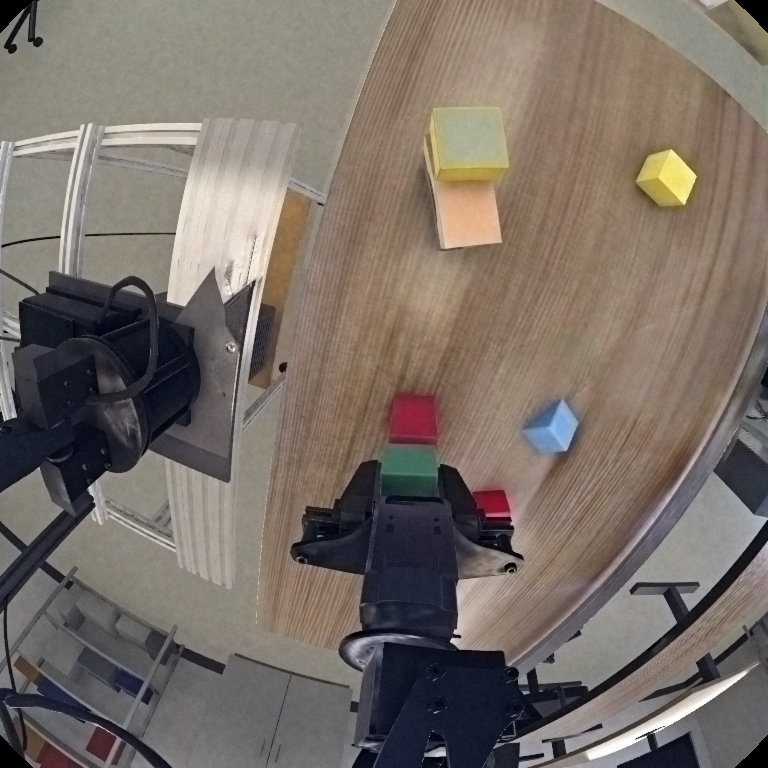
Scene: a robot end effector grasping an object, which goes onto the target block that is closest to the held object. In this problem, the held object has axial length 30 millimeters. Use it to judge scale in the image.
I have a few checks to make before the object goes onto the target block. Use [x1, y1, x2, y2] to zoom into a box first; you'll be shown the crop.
[340, 420, 450, 530]
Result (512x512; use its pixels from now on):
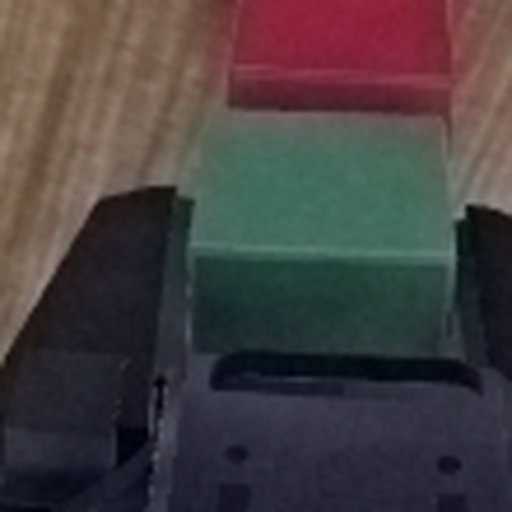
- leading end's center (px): [320, 206]
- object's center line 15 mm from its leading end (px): [319, 276]
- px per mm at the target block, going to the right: 7.7
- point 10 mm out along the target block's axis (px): [335, 214]
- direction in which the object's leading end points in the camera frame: [0.07, -0.37, 0.92]
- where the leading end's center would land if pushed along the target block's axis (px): [321, 181]
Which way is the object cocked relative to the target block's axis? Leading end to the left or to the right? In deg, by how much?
left, 1 degree
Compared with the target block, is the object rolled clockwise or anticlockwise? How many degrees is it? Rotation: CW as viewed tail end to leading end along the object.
anticlockwise, 1 degree
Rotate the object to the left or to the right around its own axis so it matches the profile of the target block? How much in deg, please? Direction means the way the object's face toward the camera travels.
right, 1 degree
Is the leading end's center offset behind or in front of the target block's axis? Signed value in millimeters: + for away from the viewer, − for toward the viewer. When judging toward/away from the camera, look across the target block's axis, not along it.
1.7
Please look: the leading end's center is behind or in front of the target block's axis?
behind
